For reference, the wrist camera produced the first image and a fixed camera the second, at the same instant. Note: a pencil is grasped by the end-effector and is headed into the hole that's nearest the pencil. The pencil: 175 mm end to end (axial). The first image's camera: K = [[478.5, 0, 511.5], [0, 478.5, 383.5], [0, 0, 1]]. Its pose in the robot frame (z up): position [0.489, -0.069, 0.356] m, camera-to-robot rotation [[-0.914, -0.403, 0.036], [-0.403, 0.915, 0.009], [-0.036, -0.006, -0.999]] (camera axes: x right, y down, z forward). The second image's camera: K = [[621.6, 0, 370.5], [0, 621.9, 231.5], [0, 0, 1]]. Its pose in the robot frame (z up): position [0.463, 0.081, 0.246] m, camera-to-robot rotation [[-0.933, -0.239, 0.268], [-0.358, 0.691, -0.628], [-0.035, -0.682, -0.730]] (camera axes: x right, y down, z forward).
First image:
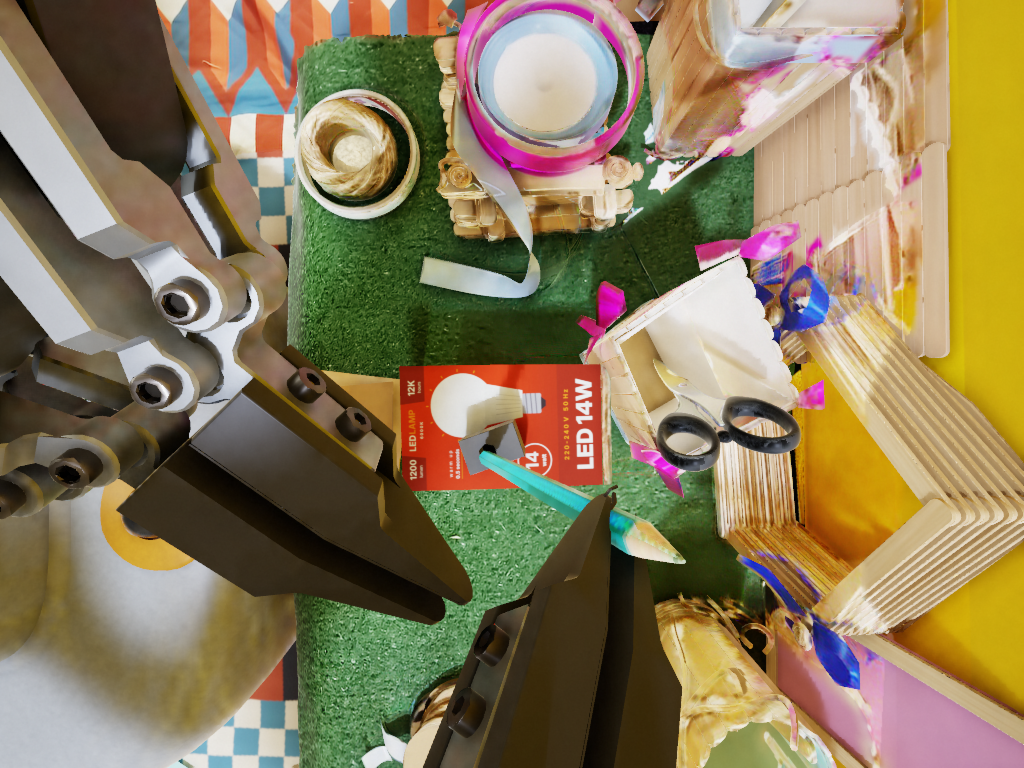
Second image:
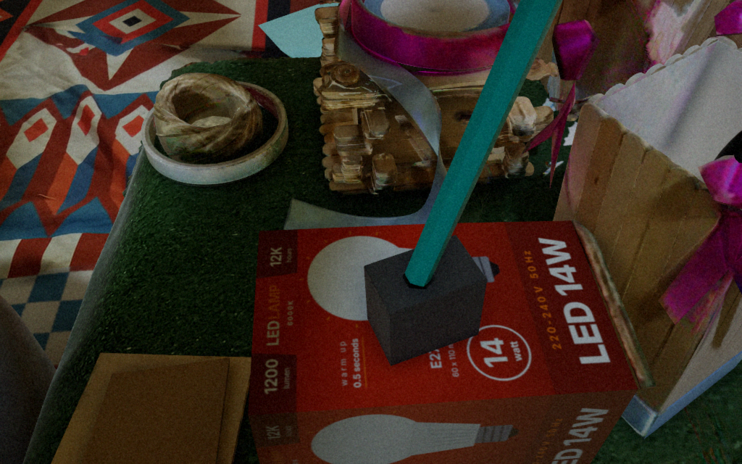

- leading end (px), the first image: (485, 457)
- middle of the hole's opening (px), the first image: (487, 452)
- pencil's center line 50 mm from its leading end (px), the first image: (508, 469)
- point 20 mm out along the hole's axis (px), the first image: (484, 458)
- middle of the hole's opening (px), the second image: (418, 277)
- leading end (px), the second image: (417, 277)
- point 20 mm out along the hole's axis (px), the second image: (420, 230)
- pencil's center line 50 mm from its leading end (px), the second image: (480, 136)
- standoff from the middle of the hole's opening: 2.6 mm
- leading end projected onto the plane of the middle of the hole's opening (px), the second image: (416, 283)
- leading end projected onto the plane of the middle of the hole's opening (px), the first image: (486, 456)
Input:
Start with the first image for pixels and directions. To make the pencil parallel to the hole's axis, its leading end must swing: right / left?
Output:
right
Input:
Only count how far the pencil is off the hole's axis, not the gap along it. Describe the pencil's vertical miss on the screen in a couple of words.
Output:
Too far down
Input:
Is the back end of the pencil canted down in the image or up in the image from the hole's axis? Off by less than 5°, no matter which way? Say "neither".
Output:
neither
